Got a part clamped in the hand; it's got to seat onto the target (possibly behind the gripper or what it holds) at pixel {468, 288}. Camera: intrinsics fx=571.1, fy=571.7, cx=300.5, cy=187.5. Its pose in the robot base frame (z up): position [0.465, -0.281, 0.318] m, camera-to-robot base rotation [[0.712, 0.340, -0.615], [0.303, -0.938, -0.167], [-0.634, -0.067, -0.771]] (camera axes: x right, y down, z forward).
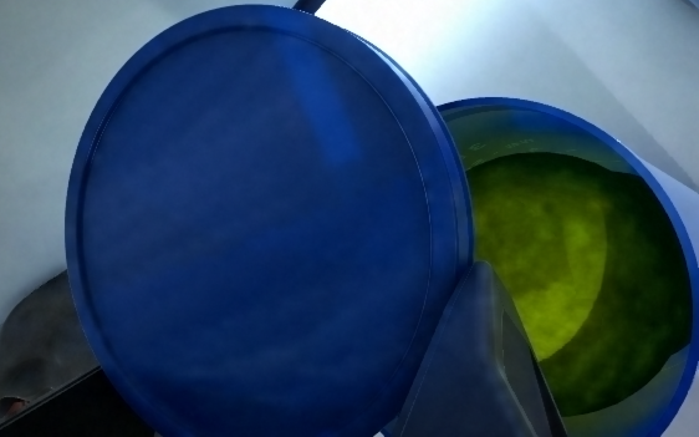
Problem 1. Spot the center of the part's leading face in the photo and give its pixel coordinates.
[255, 232]

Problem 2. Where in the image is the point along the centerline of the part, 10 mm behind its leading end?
[224, 236]

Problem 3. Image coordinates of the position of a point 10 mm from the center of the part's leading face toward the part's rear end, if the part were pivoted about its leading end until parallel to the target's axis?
[215, 232]

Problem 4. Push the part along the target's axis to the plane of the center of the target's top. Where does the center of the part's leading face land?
[351, 233]

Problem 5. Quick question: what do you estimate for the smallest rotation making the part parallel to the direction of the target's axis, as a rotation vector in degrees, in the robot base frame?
[1, -13, 0]

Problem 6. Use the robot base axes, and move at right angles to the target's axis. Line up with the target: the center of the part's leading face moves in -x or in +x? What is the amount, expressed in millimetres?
29.5 mm +x

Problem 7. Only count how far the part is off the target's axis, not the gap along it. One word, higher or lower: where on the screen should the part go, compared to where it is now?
lower

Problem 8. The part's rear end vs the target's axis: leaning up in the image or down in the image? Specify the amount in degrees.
5 degrees down

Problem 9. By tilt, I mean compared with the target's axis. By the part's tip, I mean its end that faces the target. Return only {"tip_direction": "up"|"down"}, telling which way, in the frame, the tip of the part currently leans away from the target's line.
{"tip_direction": "up"}

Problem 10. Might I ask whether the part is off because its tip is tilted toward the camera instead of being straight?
No

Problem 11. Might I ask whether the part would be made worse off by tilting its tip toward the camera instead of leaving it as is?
No

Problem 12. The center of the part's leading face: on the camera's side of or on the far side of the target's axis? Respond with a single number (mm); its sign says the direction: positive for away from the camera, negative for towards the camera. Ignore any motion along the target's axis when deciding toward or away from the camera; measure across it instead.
26.5

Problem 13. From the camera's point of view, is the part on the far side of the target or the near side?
The far side

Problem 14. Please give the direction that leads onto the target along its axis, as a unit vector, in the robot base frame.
[0.00, 0.00, -1.00]
